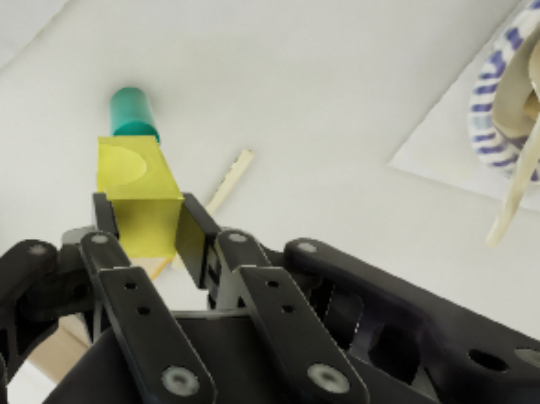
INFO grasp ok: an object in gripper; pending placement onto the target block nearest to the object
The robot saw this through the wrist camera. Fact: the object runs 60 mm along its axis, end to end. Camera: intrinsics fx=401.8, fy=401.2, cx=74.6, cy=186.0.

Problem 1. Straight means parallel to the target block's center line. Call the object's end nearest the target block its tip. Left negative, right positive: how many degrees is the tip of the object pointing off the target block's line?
-4.0°
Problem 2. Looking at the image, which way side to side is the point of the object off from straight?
Left
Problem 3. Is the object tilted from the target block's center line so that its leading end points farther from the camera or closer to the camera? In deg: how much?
farther, 0.6 degrees
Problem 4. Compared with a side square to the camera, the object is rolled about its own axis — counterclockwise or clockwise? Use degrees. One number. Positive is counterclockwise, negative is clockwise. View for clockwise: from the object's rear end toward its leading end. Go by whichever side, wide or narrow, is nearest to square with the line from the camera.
-16.8
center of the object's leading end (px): (124, 161)
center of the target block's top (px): (135, 144)
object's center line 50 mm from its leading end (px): (138, 215)
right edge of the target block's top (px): (160, 140)
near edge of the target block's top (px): (131, 121)
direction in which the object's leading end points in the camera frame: [-0.02, -0.51, 0.86]
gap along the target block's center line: 19.2 mm
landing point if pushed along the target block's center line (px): (122, 145)
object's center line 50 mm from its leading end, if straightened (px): (130, 217)
